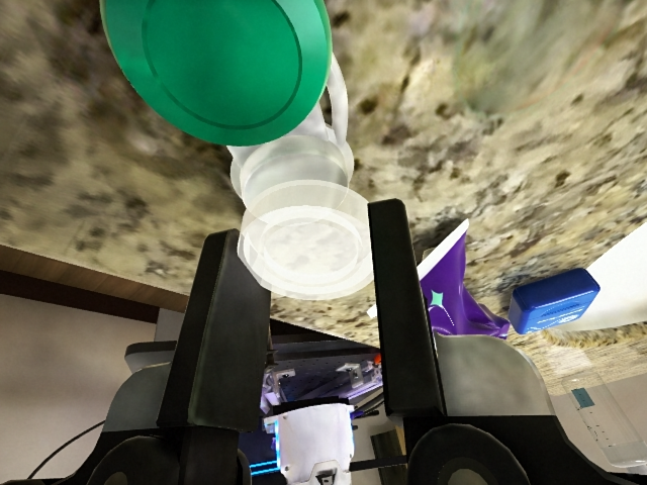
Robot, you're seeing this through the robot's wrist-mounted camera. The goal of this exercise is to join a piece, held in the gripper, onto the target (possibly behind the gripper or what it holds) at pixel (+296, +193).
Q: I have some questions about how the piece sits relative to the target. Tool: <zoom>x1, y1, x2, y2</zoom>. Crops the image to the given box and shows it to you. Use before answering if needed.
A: <zoom>230, 110, 470, 350</zoom>
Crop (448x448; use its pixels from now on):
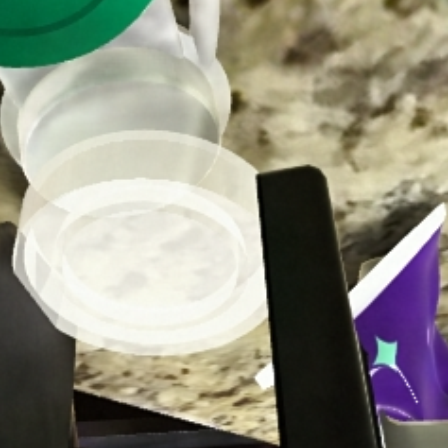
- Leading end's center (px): (152, 235)
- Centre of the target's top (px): (123, 155)
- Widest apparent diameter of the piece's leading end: 261 px
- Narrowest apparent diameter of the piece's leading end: 184 px
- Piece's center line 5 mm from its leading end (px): (150, 266)
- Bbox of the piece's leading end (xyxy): [22, 128, 283, 312]
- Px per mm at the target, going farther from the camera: 5.5
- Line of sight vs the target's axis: 43°
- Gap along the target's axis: 12.4 mm
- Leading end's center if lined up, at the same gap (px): (136, 226)
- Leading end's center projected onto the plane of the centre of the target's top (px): (139, 165)

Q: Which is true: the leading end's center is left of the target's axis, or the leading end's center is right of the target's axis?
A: Right

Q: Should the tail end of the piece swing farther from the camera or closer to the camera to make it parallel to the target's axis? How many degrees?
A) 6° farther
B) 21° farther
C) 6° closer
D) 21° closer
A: A

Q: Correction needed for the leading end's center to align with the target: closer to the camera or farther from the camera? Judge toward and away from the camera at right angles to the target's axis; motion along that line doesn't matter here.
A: Closer

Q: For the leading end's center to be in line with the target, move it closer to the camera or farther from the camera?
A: Closer

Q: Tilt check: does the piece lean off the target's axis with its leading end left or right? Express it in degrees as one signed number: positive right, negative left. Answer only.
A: 11

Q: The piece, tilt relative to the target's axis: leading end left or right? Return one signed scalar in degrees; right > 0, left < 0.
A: 11
